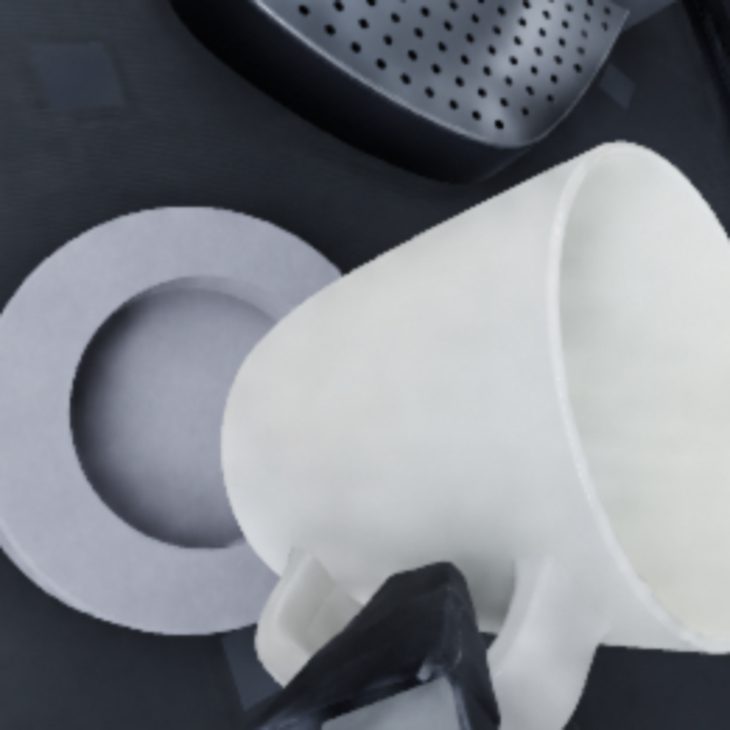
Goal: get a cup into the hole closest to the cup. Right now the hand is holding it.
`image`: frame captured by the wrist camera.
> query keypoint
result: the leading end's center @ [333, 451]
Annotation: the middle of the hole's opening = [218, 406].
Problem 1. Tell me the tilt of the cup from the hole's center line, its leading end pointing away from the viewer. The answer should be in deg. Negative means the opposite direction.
-15
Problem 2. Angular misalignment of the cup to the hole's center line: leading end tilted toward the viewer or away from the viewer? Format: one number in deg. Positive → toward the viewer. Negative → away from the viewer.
15
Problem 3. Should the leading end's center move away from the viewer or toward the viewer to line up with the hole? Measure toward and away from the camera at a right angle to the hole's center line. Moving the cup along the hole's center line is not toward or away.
Toward
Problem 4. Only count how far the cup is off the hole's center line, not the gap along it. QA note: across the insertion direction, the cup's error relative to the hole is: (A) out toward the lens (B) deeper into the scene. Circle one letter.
B
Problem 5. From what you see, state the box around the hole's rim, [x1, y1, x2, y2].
[70, 275, 341, 549]
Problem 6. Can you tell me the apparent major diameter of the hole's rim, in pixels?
274
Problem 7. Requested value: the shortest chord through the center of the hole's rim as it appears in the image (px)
270
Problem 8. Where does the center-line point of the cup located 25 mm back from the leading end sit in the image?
[414, 435]
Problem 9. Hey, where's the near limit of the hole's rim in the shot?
[73, 446]
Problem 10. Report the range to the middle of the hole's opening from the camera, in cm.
22.0 cm
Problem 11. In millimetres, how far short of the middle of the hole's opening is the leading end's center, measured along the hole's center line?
39 mm
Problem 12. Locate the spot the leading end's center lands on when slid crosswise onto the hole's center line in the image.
[277, 382]
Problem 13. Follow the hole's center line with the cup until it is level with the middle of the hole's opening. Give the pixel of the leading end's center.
[266, 465]
